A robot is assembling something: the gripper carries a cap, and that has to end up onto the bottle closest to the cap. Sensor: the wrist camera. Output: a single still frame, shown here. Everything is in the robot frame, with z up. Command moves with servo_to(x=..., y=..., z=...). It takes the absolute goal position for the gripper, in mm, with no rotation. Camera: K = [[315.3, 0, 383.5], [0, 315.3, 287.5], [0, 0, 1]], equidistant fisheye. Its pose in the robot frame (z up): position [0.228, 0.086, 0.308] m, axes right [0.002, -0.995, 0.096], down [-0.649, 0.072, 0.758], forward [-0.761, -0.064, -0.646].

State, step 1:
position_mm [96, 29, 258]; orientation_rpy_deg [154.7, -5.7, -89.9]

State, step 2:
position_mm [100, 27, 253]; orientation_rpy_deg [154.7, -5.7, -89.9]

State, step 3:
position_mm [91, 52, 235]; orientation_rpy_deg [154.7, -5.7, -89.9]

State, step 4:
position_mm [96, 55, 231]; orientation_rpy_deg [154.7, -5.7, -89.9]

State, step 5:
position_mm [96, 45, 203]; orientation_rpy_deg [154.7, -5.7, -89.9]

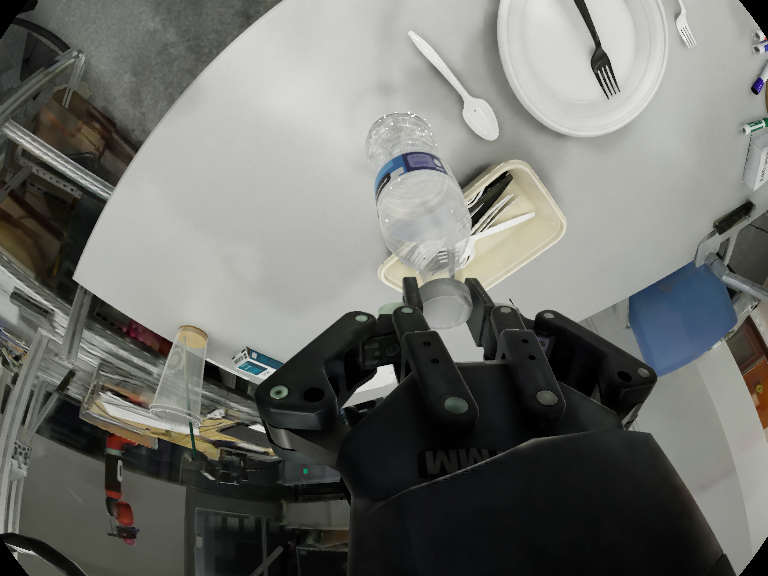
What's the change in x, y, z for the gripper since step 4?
[0, -10, -28]
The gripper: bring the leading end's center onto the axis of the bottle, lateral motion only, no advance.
servo_to(x=94, y=41, z=203)
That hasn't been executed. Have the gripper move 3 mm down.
servo_to(x=96, y=45, z=200)
